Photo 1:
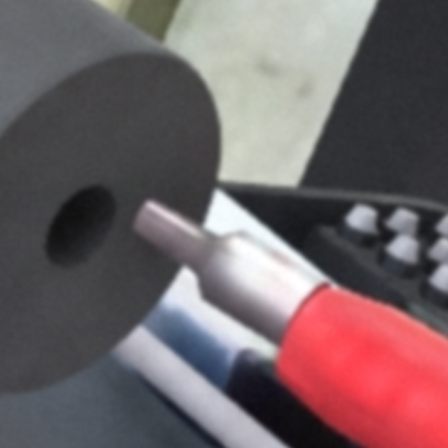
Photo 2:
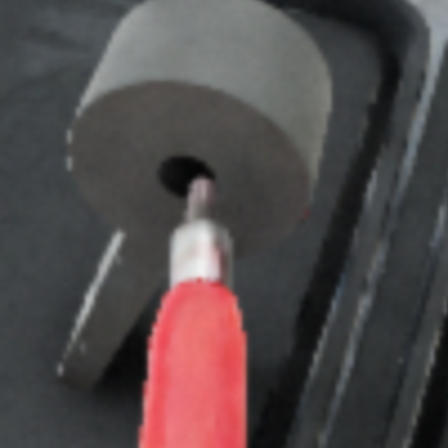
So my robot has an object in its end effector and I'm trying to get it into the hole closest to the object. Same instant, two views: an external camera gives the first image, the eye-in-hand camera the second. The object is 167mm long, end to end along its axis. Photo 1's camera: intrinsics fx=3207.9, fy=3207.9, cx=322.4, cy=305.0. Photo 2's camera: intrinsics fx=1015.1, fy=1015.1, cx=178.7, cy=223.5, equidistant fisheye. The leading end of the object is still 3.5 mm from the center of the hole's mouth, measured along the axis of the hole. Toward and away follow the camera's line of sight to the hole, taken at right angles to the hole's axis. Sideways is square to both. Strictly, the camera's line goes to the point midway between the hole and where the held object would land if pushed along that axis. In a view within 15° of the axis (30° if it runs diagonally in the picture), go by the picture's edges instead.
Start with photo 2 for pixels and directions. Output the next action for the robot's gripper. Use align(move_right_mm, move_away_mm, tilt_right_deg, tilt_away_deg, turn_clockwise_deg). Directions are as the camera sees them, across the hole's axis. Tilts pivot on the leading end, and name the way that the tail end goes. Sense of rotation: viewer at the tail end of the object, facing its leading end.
align(-2.3, 3.3, -11, 2, 0)
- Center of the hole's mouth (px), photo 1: (80, 226)
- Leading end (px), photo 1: (144, 216)
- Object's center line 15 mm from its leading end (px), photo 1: (292, 303)
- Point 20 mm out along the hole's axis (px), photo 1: (250, 347)
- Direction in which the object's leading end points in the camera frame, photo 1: [-0.80, -0.48, 0.36]
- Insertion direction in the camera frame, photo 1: [-0.70, -0.48, 0.52]
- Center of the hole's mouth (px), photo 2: (186, 177)
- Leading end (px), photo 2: (203, 185)
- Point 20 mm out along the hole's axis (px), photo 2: (147, 299)
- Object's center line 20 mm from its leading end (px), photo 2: (199, 318)
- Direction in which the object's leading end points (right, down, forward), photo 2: [0.04, -0.75, 0.66]
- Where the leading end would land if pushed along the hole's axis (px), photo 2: (209, 166)
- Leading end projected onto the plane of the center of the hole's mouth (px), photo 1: (115, 195)

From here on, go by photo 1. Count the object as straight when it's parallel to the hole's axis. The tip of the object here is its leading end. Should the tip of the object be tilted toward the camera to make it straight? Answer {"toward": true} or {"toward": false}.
{"toward": false}

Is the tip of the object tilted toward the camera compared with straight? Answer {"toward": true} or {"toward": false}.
{"toward": true}
